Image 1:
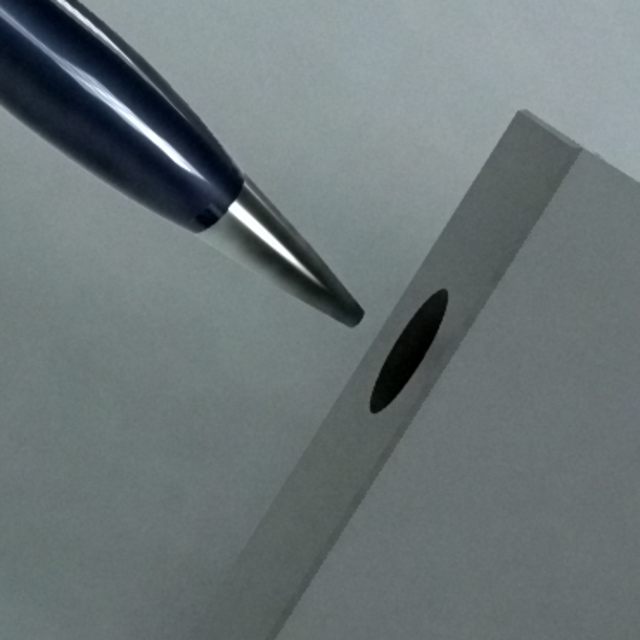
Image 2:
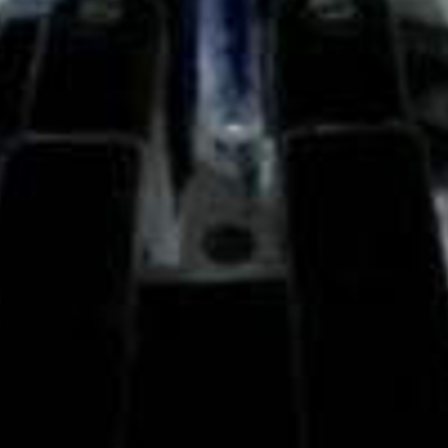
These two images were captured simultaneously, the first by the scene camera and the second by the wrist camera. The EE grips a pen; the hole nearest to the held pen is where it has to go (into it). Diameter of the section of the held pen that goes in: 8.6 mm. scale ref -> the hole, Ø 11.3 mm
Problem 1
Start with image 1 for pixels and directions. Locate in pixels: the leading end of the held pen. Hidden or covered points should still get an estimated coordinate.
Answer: x=356, y=318
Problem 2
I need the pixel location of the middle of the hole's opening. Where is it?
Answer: x=408, y=350
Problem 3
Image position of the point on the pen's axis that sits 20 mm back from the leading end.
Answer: x=179, y=170
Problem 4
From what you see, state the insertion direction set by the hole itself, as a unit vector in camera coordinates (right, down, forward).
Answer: [0.85, 0.52, 0.12]
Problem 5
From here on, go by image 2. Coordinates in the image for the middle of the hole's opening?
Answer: x=229, y=244
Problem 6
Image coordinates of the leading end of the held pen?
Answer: x=247, y=215
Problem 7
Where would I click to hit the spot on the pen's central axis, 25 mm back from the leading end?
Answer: x=244, y=166
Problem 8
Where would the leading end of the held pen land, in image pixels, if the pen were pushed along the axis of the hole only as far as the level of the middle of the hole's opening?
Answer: x=247, y=226
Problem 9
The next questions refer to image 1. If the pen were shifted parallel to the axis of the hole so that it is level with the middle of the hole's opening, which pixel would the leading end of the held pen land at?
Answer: x=394, y=341
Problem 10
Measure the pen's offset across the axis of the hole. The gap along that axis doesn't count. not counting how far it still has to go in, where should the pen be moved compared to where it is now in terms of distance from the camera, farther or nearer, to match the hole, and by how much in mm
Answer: nearer, 6.2 mm
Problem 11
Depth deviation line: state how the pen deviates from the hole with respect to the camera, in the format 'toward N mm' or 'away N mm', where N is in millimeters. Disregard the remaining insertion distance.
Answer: away 6.2 mm
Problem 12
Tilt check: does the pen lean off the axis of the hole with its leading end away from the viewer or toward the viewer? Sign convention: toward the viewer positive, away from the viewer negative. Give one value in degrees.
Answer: -15
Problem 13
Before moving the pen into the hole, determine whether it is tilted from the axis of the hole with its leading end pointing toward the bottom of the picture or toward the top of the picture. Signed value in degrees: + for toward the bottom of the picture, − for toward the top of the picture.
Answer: 8
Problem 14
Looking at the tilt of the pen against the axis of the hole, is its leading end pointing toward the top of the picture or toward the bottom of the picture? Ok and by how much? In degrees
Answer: down, 8 degrees
